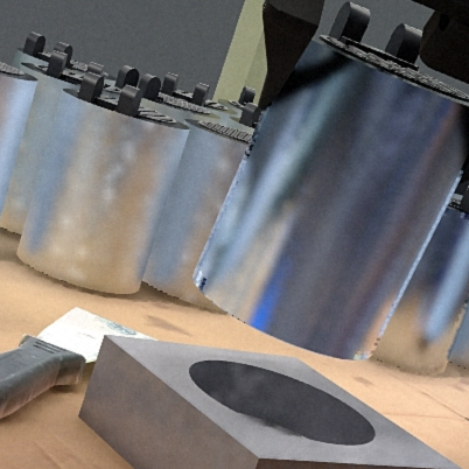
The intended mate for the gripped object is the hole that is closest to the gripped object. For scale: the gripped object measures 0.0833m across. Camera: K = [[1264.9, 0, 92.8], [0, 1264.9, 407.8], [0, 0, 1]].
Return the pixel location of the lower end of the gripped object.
(282, 312)

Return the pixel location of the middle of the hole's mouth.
(281, 400)

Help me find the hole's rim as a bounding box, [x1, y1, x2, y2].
[189, 360, 375, 445]

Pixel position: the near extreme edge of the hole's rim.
(272, 428)

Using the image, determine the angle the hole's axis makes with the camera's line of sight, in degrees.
74

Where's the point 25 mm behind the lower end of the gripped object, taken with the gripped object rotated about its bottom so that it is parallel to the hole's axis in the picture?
(302, 257)

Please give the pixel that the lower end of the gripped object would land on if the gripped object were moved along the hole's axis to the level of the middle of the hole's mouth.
(255, 387)

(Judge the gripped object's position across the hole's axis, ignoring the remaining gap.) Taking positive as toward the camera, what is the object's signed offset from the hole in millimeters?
-5 mm

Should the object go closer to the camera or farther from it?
Closer

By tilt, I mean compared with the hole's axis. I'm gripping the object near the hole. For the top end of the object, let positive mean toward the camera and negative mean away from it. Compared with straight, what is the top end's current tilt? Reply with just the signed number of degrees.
2

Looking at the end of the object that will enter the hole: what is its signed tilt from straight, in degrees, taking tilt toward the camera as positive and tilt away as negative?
-2°

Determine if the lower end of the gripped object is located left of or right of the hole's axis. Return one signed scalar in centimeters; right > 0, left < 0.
-1.3

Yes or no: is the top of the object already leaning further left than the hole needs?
no

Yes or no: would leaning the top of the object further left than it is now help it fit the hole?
yes

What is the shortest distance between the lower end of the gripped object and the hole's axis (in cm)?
1.4
